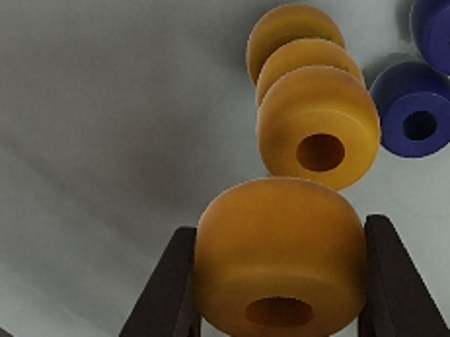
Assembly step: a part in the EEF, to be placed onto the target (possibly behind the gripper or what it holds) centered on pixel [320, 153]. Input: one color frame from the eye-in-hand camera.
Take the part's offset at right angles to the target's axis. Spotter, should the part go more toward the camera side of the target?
No
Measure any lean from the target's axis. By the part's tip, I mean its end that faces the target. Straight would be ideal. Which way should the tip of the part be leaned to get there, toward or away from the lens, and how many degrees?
Away from the lens, 10°
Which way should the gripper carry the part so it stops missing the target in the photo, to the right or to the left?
It should carry it to the right.
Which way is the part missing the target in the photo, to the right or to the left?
It's missing it to the left.
